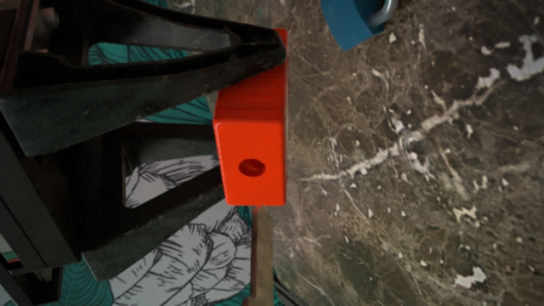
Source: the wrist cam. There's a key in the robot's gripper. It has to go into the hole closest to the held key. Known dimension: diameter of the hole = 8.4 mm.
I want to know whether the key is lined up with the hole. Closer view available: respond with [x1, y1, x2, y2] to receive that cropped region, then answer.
[160, 86, 380, 306]
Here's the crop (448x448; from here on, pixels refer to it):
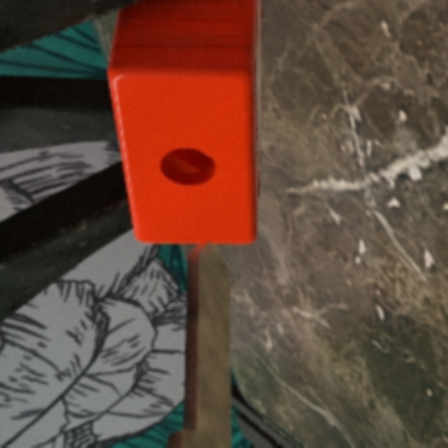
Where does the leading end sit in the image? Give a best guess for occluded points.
(209, 247)
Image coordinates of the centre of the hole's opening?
(188, 167)
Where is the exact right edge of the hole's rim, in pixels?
(216, 169)
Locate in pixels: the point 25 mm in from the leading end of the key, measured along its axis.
(207, 414)
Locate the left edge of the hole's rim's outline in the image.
(159, 164)
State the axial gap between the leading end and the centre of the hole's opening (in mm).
14 mm
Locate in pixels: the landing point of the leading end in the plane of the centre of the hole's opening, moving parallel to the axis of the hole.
(214, 168)
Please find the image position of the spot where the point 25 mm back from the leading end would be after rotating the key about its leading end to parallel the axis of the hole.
(197, 411)
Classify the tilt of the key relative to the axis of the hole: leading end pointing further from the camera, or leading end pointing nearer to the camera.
Nearer
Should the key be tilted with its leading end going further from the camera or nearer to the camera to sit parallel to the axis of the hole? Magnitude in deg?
Further, 2°
